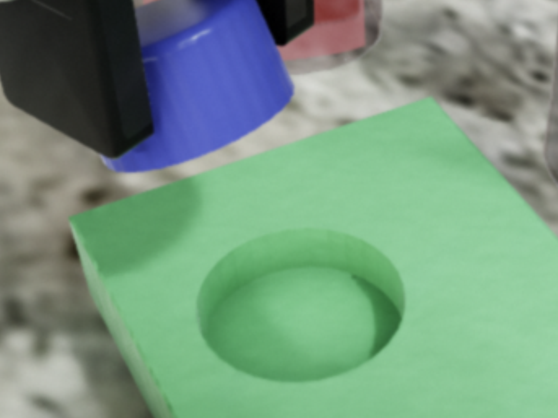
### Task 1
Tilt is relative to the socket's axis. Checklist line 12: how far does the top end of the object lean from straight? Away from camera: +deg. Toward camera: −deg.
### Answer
20°
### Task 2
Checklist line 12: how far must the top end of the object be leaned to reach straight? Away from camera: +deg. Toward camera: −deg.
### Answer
-20°
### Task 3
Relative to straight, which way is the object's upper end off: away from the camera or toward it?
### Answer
Its upper end is off away from the camera.
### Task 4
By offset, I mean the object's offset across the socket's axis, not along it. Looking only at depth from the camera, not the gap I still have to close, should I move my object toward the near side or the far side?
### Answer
Toward the near side.
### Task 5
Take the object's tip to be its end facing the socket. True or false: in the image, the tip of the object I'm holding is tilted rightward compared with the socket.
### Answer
True
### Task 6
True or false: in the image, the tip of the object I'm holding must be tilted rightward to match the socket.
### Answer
False
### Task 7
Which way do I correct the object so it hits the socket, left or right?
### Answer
right
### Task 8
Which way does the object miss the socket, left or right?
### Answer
left
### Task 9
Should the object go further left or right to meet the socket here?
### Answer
right
